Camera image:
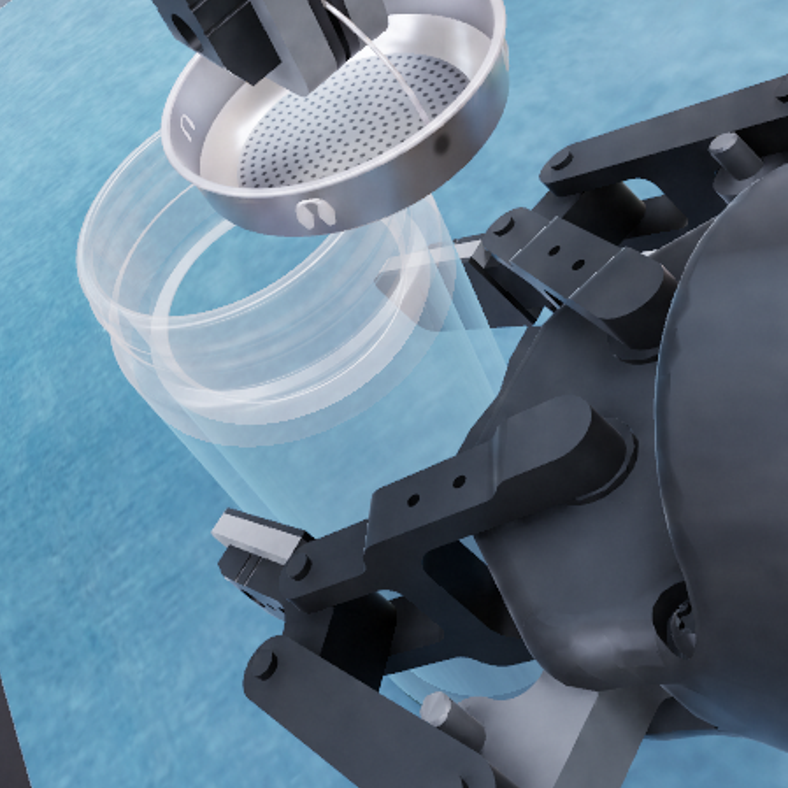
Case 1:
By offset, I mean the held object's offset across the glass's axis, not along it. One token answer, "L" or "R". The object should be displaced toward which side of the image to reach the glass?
L
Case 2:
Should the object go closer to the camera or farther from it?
Farther
